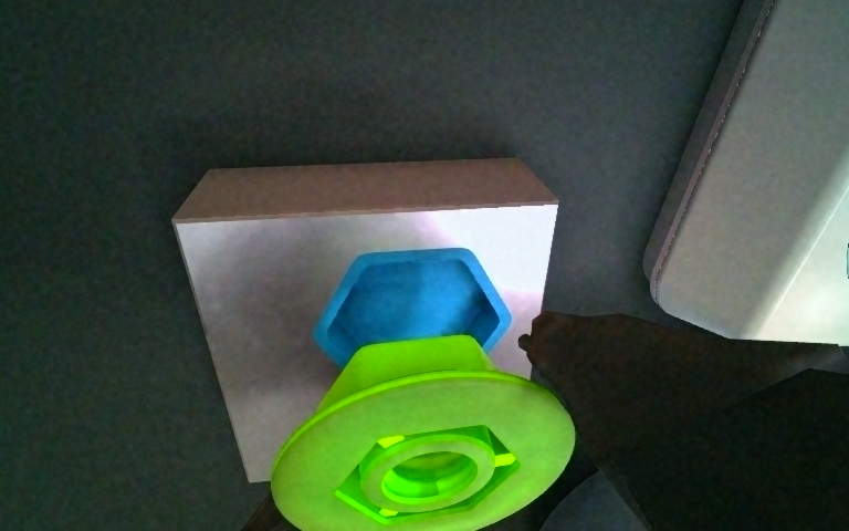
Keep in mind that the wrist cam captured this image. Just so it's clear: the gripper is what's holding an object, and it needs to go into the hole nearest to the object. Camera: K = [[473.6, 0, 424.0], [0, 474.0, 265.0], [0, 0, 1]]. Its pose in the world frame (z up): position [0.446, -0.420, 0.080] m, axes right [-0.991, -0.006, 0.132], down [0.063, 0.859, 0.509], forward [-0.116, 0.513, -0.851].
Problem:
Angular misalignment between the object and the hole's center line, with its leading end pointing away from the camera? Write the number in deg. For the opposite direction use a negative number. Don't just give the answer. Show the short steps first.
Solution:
If it were straight, the object would be seen about 47° from end-on
It's seen about 54° from end-on
Its tail end leans 54 - 47 = 7° away from the camera, so its leading end points toward the camera
Final answer: -7
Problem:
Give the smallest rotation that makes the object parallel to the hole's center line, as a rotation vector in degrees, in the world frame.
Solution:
[7, 2, 0]
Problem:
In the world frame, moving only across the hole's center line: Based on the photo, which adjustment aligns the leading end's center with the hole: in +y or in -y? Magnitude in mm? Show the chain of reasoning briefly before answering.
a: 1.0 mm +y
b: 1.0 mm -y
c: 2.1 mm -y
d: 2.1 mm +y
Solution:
Move right ≈ 1.7 mm, along [-0.99, -0.12, 0.00]
Move away from the camera ≈ -1.9 mm, along [-0.12, 0.99, 0.00]
y: 1.7 × -0.12 + -1.9 × 0.99 = -2.1 mm
Final answer: c
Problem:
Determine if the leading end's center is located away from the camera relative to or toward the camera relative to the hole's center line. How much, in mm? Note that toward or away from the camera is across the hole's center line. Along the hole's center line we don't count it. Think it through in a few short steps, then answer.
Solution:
Leading end at (415, 397), hole at (415, 328)
Gap along the axis ≈ 12.8 mm
Pushed straight in, it lands at (406, 338)
Its miss has a component of 9.2 px away from the camera
Scale that way ≈ 4.83 px/mm
Offset = 9.2 / 4.83 = 1.9 mm
Final answer: 1.9 mm away
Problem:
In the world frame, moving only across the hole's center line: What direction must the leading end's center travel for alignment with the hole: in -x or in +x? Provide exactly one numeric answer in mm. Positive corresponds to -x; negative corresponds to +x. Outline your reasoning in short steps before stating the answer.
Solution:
Move right ≈ 1.7 mm, along [-0.99, -0.12, 0.00]
Move away from the camera ≈ -1.9 mm, along [-0.12, 0.99, 0.00]
x: 1.7 × -0.99 + -1.9 × -0.12 = -1.5 mm
Final answer: 1.5
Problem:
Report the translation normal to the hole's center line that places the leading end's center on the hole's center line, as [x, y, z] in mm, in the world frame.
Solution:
[-1.5, -2.1, 0.0]
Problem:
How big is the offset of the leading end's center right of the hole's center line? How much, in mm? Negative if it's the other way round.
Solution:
-1.7
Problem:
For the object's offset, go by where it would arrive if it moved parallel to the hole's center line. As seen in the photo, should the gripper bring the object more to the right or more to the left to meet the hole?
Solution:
It should bring it more to the right.
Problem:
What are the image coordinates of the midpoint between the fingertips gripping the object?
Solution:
(416, 422)
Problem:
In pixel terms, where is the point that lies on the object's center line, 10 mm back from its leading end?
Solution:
(427, 464)
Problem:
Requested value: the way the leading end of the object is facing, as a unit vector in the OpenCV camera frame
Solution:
[-0.17, -0.61, 0.78]
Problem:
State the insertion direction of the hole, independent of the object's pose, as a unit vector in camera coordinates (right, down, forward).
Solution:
[-0.13, -0.51, 0.85]
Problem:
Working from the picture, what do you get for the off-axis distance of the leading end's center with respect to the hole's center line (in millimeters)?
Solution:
2.6
